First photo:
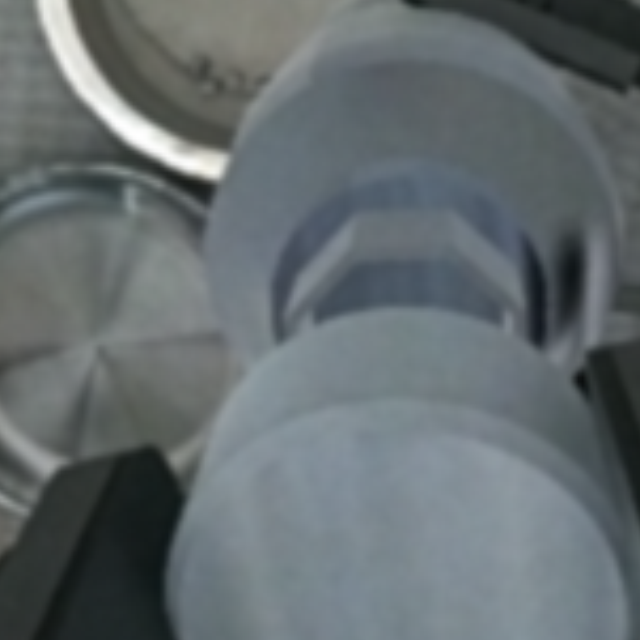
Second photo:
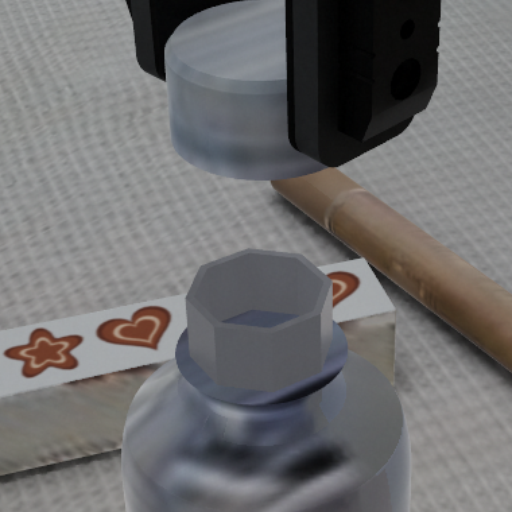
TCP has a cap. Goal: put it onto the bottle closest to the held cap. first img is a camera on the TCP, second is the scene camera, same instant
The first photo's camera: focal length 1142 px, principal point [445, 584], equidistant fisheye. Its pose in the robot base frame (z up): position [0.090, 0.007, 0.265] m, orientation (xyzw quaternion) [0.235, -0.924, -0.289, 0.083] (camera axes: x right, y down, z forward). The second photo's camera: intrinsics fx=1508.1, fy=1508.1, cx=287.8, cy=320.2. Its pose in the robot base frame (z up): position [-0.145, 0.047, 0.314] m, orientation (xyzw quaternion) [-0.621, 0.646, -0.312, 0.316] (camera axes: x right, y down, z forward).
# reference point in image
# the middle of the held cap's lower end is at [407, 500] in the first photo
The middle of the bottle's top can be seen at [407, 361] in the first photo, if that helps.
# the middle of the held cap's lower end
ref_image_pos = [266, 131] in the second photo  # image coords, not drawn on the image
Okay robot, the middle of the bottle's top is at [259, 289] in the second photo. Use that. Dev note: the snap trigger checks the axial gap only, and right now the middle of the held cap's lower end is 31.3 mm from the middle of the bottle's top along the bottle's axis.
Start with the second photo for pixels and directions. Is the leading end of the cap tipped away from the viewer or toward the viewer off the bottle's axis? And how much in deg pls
toward, 1 degree
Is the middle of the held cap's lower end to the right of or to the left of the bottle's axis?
right
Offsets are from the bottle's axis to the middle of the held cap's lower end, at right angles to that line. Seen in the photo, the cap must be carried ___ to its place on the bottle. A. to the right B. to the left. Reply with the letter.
B
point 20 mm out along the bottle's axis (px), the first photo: [404, 455]
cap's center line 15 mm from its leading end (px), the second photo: [263, 47]
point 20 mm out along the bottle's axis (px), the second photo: [255, 192]
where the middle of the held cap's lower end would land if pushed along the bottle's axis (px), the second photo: [271, 286]
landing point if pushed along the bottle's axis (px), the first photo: [411, 340]
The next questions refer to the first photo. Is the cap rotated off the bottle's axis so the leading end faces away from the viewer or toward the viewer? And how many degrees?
away, 1 degree
